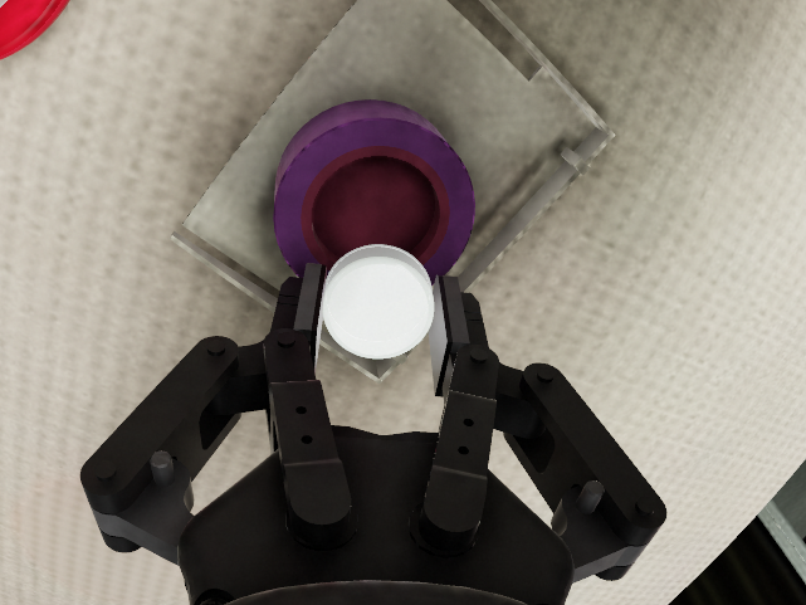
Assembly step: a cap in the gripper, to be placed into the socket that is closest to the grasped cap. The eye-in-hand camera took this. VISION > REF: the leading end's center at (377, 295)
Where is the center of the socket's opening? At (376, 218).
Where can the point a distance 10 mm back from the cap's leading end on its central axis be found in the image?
(378, 307)

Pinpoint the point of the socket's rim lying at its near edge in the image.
(360, 158)

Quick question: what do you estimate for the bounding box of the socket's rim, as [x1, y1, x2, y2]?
[311, 156, 439, 275]

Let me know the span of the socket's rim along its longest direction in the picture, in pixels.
129

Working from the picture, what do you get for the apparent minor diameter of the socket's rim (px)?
117

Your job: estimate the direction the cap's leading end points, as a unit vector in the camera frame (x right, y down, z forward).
[-0.02, -0.33, 0.94]

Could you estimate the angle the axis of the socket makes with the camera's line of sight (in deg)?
24.4

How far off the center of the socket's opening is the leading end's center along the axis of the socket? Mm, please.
4.5 mm

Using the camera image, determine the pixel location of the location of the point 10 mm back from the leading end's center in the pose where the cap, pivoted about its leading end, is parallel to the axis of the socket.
(381, 310)

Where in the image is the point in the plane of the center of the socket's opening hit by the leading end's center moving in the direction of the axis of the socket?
(376, 289)

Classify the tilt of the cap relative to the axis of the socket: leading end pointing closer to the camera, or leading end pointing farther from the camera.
farther

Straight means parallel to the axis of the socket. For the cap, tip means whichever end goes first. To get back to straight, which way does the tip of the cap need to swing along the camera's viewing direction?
Toward the camera

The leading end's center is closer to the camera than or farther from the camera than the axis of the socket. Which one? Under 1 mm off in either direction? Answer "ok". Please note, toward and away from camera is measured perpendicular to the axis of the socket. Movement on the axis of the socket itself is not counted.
farther

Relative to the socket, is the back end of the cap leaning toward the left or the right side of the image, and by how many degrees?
Toward the left side, 4.9 degrees

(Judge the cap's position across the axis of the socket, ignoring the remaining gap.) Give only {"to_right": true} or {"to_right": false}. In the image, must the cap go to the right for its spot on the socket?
{"to_right": true}

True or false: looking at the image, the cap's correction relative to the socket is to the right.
True

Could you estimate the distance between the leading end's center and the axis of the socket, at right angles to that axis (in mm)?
27.1
